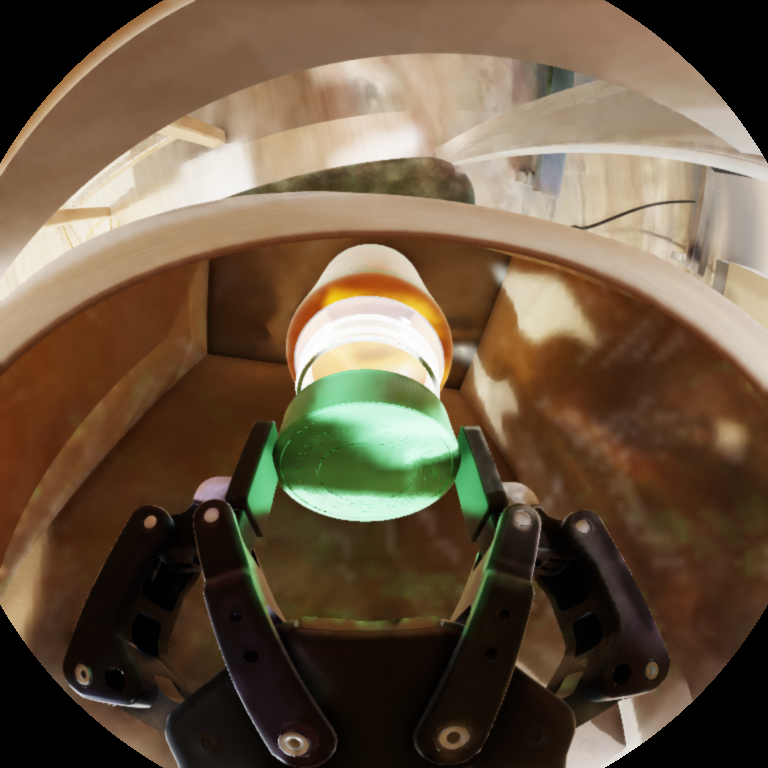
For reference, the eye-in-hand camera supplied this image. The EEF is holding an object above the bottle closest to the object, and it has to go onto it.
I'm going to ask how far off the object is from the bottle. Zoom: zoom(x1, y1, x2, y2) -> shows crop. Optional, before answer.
zoom(220, 310, 500, 590)
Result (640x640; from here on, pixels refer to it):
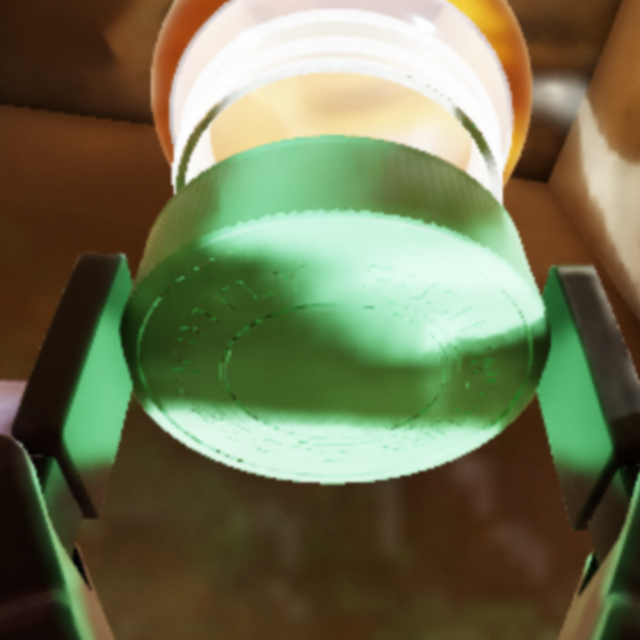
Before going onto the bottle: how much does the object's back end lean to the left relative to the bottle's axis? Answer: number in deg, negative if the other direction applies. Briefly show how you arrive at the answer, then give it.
Leading end at [334, 296]
10 mm back along its center line: [334, 338]
If it were straight, that would be at [333, 336]
The difference has a component of 1.1 px to the right
At about 5.95 px/mm, that's 1.1 / 5.95 = 0.2 mm
Its back end leans asin(0.2 / 10) = 1° that way, so its leading end points to the left
=> -1
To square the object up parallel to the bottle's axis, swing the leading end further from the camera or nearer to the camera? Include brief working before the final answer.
If it were straight, the object would be seen about 42° from end-on
It's seen about 46° from end-on
Its back end leans 46 - 42 = 4° further from the camera, so its leading end points nearer to the camera
=> Further
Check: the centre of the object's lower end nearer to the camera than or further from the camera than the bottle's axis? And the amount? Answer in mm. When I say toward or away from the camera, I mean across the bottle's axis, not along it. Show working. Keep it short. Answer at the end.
Leading end at [334, 296], bottle at [337, 216]
Gap along the axis ≈ 10.8 mm
Pushed straight on, it lands at [334, 258]
Its miss has a component of 41.7 px further from the camera
Scale that way ≈ 4.24 px/mm
Offset = 41.7 / 4.24 = 9.8 mm
=> Further, 9.8 mm
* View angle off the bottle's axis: 36°
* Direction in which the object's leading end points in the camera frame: [-0.05, -0.59, 0.81]
